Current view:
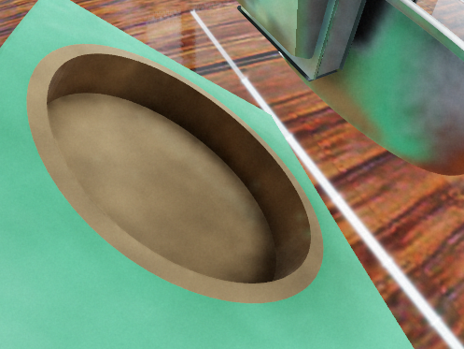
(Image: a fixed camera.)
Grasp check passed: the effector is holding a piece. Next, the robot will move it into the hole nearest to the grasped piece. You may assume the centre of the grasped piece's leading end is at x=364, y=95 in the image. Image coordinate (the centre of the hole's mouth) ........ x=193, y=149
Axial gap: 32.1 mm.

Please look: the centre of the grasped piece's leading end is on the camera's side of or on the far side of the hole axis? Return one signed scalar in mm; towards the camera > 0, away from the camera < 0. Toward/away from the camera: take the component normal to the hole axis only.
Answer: -13.5

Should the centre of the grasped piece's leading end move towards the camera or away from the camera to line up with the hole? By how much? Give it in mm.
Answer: towards, 13.5 mm

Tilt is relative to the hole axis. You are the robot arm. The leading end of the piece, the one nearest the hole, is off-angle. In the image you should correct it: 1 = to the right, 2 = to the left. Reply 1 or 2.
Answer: 2

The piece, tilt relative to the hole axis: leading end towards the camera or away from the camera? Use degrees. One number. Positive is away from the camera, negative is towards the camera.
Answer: +9.0

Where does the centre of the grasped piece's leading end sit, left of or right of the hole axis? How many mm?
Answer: right, 21.6 mm

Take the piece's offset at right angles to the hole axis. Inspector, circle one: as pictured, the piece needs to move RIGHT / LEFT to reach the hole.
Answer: Left

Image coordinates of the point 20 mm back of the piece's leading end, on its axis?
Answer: x=417, y=25

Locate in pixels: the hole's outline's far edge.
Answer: x=236, y=120

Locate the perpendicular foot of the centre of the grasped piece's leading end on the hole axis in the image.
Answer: x=284, y=33

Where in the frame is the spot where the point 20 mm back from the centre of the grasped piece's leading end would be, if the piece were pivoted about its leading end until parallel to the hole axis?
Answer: x=419, y=29

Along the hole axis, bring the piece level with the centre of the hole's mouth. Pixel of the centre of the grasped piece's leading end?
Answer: x=278, y=191
